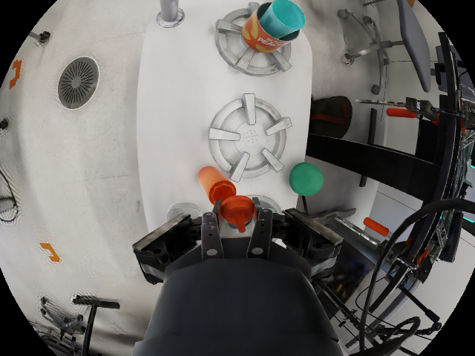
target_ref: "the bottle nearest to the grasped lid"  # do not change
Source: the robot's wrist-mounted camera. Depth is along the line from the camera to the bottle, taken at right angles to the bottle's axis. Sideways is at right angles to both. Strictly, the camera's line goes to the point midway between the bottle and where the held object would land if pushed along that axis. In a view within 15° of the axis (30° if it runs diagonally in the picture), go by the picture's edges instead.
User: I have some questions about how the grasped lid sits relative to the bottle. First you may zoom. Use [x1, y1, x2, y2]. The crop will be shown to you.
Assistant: [170, 150, 270, 250]
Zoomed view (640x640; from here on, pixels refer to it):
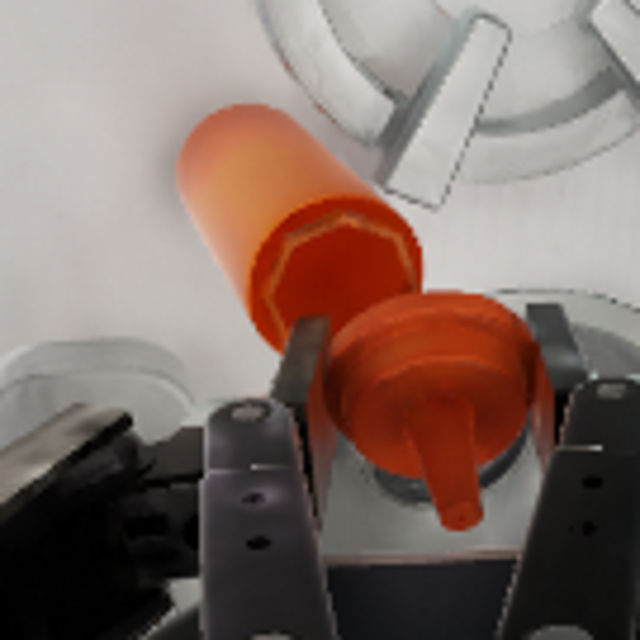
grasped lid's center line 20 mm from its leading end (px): (442, 464)
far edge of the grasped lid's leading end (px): (473, 429)
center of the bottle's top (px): (344, 290)
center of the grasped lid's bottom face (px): (430, 368)
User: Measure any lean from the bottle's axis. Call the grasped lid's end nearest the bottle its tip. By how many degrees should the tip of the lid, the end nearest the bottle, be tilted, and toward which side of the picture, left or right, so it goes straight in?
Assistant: 18° to the left
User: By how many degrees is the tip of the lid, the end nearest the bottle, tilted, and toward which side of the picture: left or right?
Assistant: 18° to the right
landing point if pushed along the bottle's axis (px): (378, 291)
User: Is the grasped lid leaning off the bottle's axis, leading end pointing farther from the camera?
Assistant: no
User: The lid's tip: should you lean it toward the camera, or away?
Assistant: away
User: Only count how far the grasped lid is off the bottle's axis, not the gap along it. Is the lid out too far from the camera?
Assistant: Yes
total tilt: 21 deg
